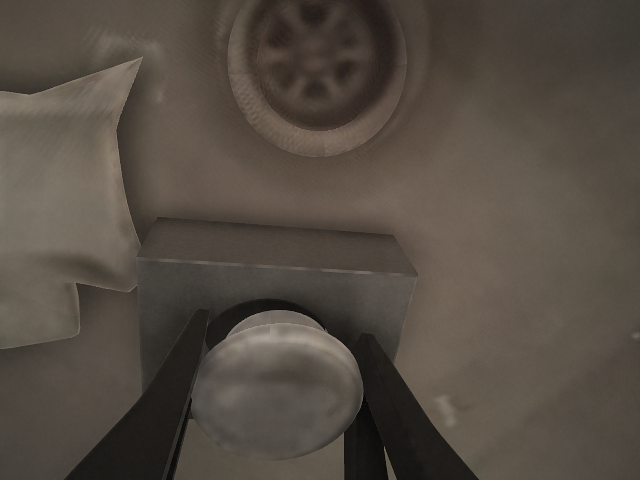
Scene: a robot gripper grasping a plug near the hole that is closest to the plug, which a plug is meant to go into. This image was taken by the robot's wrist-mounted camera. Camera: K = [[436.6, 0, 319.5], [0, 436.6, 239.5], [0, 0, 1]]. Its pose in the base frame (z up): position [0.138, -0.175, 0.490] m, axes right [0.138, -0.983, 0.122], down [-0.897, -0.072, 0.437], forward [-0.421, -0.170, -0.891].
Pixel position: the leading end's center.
(277,354)
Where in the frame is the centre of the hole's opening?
(265,353)
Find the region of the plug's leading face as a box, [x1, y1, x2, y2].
[220, 309, 331, 395]
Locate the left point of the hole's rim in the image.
(198,357)
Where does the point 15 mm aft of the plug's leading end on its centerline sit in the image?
(278,396)
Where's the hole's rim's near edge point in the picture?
(263,298)
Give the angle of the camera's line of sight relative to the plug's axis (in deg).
42 degrees
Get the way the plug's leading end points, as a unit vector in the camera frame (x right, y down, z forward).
[-0.11, -0.45, 0.88]
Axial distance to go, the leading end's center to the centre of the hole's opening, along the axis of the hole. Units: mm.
4.1 mm
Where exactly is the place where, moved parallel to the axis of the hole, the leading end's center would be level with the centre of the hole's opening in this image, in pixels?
(276,345)
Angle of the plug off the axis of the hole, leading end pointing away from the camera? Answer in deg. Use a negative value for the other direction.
-1
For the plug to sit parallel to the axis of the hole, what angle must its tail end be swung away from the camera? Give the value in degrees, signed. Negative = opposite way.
-1
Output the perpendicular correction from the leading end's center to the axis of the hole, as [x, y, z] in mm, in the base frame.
[-3.2, 2.8, 0.0]
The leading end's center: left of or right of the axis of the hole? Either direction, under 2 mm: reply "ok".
right
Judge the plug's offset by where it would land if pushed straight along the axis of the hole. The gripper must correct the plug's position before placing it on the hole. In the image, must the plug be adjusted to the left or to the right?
To the left
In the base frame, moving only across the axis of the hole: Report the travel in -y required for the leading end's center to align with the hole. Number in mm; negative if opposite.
-2.8
